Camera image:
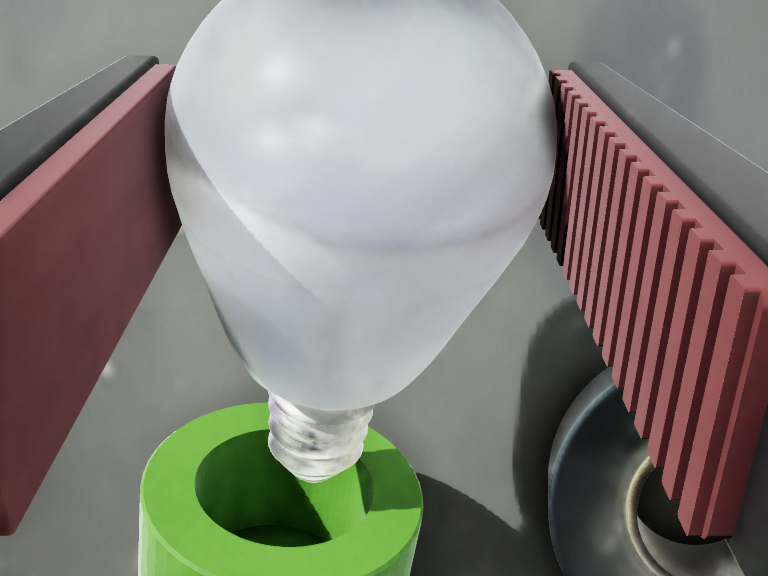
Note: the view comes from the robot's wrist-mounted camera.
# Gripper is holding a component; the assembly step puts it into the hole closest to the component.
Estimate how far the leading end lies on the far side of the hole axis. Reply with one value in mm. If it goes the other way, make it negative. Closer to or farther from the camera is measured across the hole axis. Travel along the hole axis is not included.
-0.2
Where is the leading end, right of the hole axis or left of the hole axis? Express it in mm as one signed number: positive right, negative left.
+4.3
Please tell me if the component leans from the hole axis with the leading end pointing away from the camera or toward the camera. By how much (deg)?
Away, 3.8 degrees
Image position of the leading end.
[311, 471]
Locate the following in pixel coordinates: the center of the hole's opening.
[285, 482]
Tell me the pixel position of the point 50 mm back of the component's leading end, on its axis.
[347, 218]
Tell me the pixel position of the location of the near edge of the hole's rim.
[275, 547]
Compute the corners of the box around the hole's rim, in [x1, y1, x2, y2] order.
[194, 428, 373, 546]
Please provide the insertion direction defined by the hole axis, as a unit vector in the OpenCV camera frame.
[-0.15, 0.88, 0.44]
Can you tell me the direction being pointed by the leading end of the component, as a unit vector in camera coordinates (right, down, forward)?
[-0.15, 0.85, 0.50]
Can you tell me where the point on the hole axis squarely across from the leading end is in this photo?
[287, 467]
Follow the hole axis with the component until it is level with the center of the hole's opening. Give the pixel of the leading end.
[309, 486]
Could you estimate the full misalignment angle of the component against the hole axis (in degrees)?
3.8 degrees
